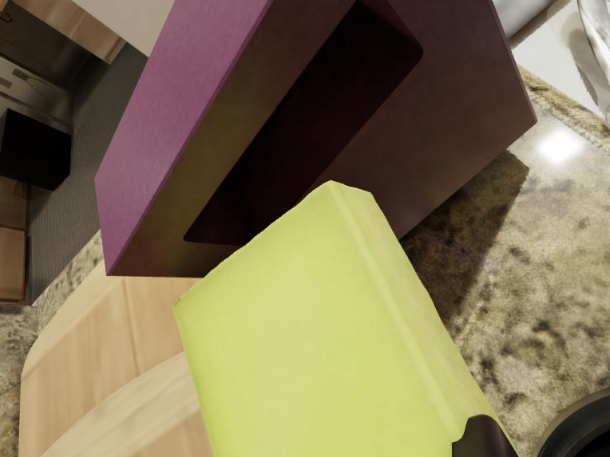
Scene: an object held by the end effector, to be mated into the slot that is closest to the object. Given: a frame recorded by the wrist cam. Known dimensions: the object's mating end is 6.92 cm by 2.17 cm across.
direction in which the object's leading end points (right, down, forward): [-0.38, -0.85, 0.35]
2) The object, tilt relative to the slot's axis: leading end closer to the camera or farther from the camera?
closer
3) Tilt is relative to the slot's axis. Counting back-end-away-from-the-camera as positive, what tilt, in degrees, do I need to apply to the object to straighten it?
-11 degrees
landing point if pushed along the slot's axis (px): (250, 227)
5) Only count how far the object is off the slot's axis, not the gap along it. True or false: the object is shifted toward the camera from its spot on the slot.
False
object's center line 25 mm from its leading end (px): (291, 332)
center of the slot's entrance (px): (293, 155)
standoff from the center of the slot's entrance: 9.0 mm
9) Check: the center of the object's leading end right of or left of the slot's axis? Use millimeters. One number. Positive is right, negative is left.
-20.2
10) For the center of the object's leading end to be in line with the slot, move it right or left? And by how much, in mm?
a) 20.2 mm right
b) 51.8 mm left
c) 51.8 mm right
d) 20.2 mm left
a
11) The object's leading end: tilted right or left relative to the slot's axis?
right
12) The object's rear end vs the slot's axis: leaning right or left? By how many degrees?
4° left
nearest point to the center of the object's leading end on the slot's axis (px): (308, 178)
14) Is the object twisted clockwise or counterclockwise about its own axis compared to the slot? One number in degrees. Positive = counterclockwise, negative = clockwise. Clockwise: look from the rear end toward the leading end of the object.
-1
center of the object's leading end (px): (260, 250)
